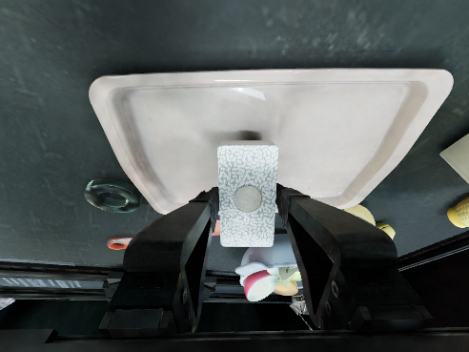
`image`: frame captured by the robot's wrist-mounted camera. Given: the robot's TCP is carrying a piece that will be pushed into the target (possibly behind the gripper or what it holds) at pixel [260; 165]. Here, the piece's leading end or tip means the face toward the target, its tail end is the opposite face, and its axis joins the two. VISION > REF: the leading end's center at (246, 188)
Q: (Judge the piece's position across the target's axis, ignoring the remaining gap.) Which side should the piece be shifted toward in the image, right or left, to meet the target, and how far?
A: Right, 12.9 mm

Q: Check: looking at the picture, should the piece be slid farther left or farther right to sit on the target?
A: Farther right
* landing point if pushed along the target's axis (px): (244, 165)

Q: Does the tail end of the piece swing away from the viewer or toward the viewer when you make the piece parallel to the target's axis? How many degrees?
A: 33° away
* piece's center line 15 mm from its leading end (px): (247, 196)
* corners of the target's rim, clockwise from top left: (86, 87), (443, 80), (349, 204), (158, 212)

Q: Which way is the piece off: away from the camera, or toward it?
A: toward

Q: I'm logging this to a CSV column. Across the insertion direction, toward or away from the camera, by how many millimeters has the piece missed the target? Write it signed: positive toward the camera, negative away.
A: 2.5
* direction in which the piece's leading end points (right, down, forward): [0.01, -0.28, 0.96]
